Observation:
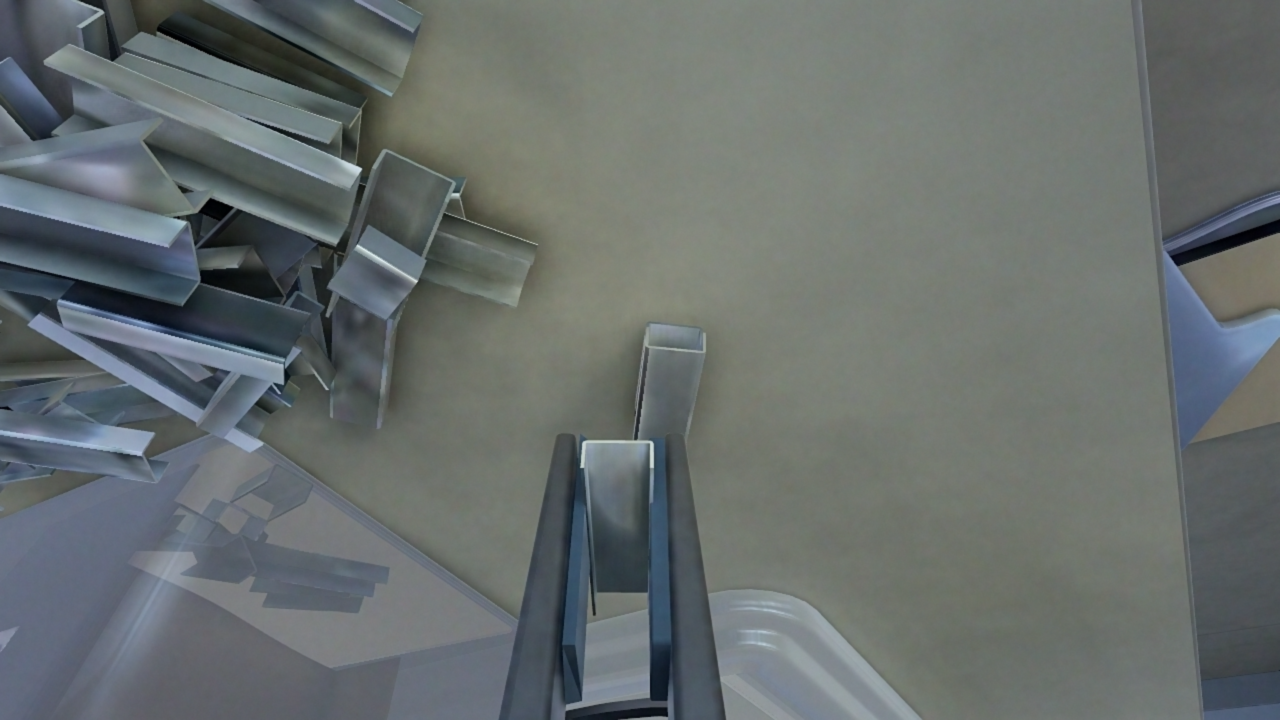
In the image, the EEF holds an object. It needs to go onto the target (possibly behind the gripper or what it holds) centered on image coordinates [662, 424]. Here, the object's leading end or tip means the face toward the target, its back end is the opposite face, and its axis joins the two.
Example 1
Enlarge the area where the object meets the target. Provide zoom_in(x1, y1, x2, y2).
zoom_in(410, 200, 800, 590)
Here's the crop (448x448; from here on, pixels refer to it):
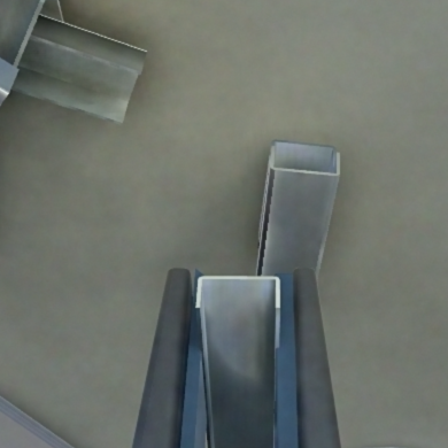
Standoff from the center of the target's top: 27.7 mm
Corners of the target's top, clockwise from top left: (268,168), (341,175), (308,330), (249,325)
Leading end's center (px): (241,372)
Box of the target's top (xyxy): [249, 168, 341, 330]
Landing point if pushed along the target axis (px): (252,250)
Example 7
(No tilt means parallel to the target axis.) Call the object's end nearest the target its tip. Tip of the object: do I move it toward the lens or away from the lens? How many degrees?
Toward the lens, 4°
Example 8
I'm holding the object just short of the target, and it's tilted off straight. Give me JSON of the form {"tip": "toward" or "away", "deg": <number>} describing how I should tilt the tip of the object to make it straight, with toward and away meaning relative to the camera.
{"tip": "toward", "deg": 4}
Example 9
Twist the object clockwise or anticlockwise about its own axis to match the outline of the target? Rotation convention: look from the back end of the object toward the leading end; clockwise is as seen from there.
Clockwise
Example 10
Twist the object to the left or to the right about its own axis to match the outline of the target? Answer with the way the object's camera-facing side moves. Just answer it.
Right
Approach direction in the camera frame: [0.06, -0.71, 0.70]
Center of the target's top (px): (290,258)
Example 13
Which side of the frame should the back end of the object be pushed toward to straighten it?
Left
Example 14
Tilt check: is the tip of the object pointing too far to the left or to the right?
left
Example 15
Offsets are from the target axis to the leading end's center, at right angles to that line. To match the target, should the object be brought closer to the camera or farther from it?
Farther
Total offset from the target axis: 7.9 mm
